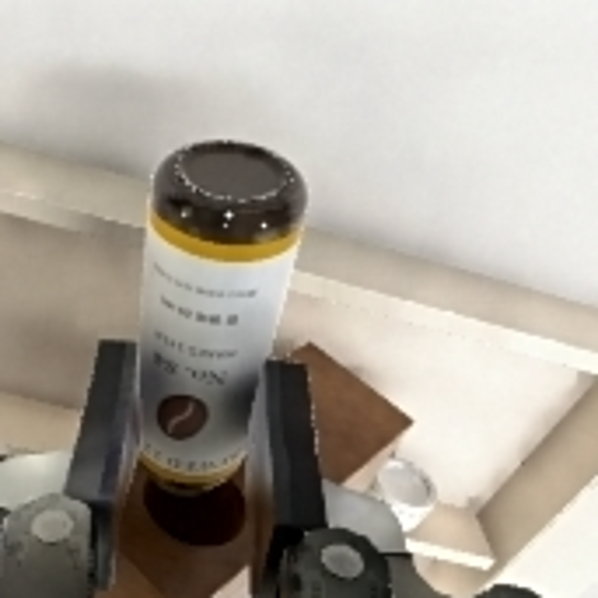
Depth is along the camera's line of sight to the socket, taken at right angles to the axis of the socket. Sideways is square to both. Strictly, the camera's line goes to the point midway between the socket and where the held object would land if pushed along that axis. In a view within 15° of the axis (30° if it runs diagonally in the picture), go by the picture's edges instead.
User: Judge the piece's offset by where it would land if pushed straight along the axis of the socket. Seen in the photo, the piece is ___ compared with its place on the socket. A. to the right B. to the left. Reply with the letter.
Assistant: B

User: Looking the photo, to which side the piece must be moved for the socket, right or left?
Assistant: Right

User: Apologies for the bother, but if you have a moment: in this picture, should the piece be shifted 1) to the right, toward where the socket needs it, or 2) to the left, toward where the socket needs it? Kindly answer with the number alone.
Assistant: 1

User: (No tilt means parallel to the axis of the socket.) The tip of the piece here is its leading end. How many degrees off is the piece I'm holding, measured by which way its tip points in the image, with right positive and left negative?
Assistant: 9°

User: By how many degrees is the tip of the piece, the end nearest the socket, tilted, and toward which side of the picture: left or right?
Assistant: 9° to the right

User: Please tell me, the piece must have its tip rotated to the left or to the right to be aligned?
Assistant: To the left.

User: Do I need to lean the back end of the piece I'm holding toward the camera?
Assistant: No.

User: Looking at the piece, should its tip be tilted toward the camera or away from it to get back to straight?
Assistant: toward

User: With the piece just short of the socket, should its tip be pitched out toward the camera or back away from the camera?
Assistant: Out toward the camera
